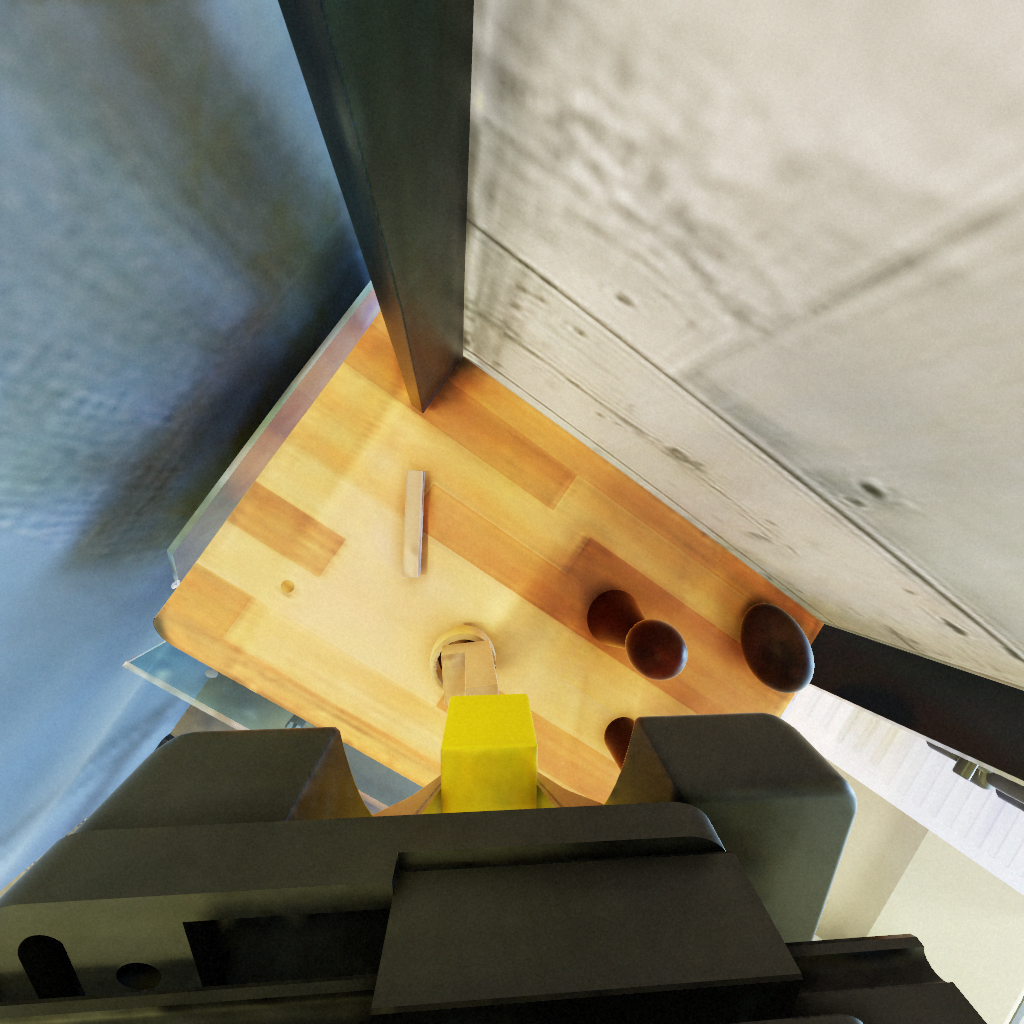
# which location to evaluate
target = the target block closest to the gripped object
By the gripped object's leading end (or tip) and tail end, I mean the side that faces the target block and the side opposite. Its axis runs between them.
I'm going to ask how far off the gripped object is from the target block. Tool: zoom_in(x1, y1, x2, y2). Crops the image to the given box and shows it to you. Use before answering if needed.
zoom_in(360, 620, 620, 880)
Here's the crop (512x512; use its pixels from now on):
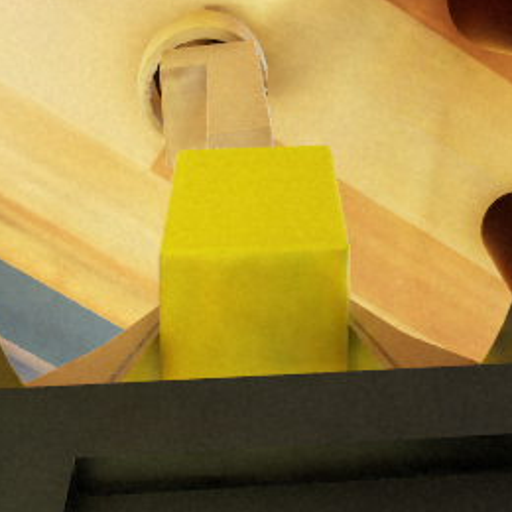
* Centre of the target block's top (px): [242, 190]
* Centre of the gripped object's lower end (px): [254, 294]
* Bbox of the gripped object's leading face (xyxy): [176, 142, 331, 444]
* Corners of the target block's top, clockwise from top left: [205, 133], [270, 124], [280, 245], [215, 256]
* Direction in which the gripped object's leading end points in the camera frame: [-0.06, -0.08, 0.99]
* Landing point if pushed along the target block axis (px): [243, 189]
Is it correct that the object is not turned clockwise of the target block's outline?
No
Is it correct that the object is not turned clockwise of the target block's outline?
No
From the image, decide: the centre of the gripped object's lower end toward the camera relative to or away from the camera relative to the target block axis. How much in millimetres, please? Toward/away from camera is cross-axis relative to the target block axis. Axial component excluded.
0 mm
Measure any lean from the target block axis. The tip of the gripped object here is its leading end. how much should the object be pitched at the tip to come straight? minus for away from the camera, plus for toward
-2.7°
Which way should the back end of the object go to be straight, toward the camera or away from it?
Toward the camera, by 2.7°.
